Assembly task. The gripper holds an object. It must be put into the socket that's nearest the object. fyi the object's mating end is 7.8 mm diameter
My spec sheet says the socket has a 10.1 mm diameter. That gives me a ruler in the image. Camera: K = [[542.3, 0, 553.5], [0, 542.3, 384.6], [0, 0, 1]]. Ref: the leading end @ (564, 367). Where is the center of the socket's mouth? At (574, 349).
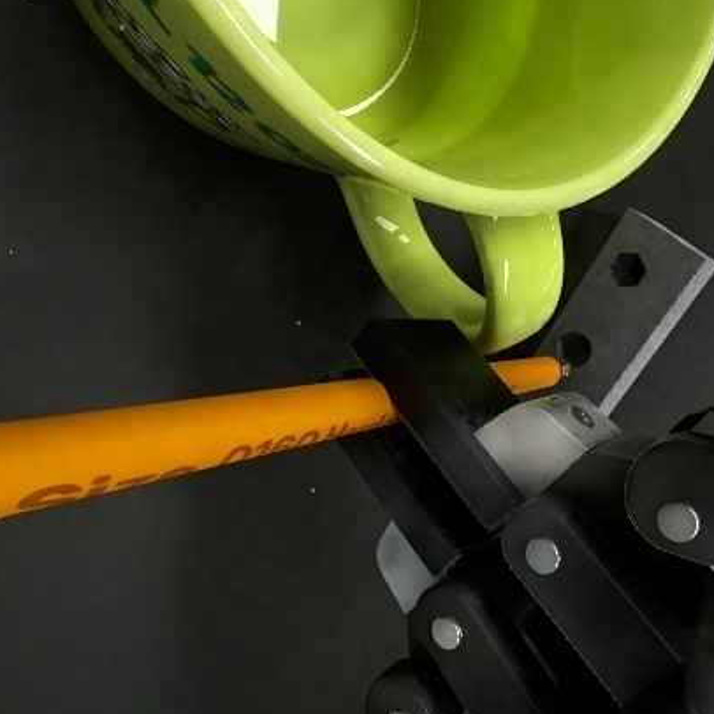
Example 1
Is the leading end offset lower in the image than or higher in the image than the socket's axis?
Lower
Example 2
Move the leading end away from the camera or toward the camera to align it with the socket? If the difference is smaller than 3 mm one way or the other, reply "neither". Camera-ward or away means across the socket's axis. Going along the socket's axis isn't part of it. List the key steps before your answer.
Leading end at (564, 367), socket at (574, 349)
Gap along the axis ≈ 2.5 mm
Pushed straight in, it lands at (567, 366)
Its miss has a component of 12.3 px away from the camera
Scale that way ≈ 3.36 px/mm
Offset = 12.3 / 3.36 = 3.7 mm
Final answer: Toward
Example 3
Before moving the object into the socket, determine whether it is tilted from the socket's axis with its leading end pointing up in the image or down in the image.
Down
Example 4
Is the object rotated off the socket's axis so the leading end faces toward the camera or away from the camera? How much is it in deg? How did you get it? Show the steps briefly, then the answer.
Leading end at (564, 367)
50 mm back along its center line: (458, 387)
If it were straight, that would be at (476, 406)
The difference has a component of 9.9 px away from the camera
At about 4.46 px/mm, that's 9.9 / 4.46 = 2.2 mm
Its rear end leans asin(2.2 / 50) = 3° that way, so its leading end points toward the camera
Final answer: 3° toward
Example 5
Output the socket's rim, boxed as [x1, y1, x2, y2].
[557, 331, 591, 367]
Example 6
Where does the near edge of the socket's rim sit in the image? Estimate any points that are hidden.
(590, 343)
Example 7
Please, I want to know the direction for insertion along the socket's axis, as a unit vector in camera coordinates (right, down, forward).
[0.36, -0.18, 0.92]
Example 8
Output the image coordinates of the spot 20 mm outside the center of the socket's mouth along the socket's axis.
(547, 359)
